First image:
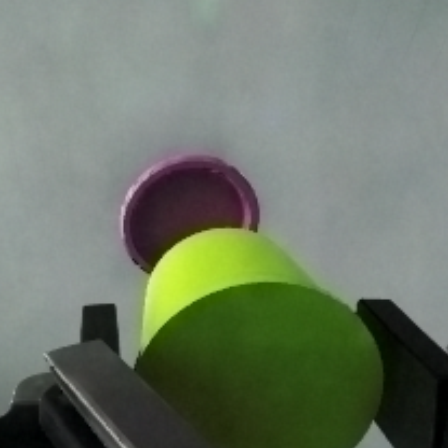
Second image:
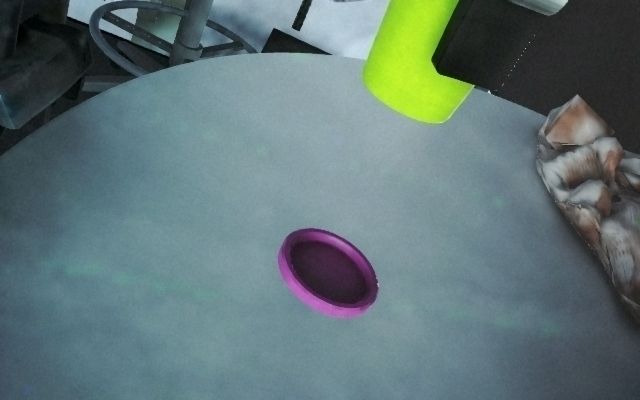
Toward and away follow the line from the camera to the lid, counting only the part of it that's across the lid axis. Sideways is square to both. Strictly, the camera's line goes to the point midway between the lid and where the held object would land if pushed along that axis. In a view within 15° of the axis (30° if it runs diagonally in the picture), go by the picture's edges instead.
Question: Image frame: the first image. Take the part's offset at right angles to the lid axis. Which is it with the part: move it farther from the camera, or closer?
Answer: Move it farther from the camera, 11.5 mm.
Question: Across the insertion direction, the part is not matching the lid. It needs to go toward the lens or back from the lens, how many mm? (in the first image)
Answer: Back from the lens, 11.5 mm.
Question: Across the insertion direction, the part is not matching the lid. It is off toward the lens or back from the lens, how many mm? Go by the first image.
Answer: Toward the lens, 11.5 mm.
